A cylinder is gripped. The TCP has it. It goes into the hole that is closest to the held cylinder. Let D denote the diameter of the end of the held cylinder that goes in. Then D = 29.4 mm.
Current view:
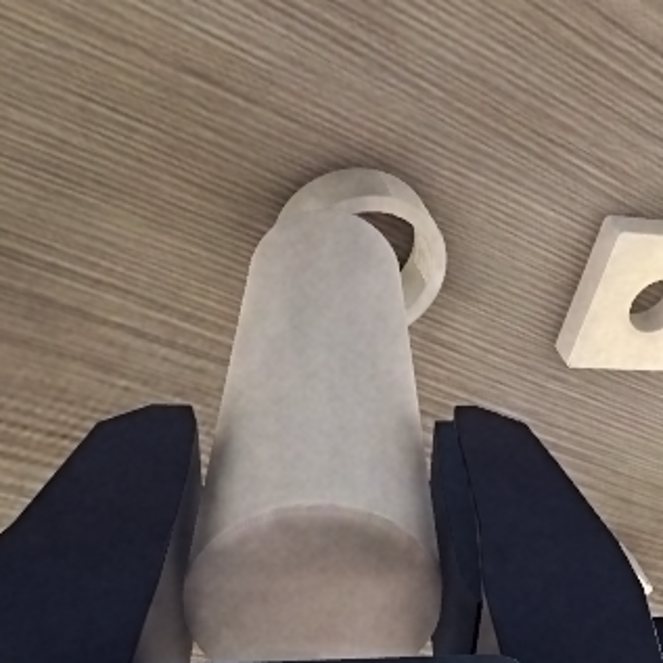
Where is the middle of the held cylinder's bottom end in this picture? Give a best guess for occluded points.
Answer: (325, 278)
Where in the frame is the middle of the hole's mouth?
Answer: (366, 273)
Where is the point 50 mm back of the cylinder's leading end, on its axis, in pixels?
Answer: (320, 415)
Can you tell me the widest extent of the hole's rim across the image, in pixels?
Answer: 136 px
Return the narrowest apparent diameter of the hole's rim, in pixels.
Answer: 114 px
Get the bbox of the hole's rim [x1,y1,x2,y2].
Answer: [298, 212, 431, 330]
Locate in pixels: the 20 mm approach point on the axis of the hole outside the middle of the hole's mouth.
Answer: (386, 319)
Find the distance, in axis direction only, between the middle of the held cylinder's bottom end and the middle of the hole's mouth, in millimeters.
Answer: 32.3 mm
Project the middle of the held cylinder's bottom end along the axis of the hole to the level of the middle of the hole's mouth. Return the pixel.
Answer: (297, 204)
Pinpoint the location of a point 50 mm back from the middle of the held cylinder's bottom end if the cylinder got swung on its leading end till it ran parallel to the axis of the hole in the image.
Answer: (387, 442)
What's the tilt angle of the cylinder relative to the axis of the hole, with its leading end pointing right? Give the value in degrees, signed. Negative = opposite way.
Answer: +9
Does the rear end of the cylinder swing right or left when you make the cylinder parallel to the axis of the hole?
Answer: right
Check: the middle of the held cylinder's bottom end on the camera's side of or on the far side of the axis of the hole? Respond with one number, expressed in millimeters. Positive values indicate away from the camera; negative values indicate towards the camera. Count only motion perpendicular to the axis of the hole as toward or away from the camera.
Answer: -24.2
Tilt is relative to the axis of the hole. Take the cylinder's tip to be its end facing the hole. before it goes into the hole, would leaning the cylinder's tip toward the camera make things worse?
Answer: no
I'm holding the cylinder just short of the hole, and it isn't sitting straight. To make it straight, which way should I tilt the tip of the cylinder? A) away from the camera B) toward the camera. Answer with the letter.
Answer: B
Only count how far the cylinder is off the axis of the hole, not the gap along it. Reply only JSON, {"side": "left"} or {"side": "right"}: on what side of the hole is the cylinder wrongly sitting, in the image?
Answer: {"side": "left"}
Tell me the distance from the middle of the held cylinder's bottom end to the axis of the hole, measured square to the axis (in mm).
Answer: 25.6 mm
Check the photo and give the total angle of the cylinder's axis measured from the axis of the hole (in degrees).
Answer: 14 deg
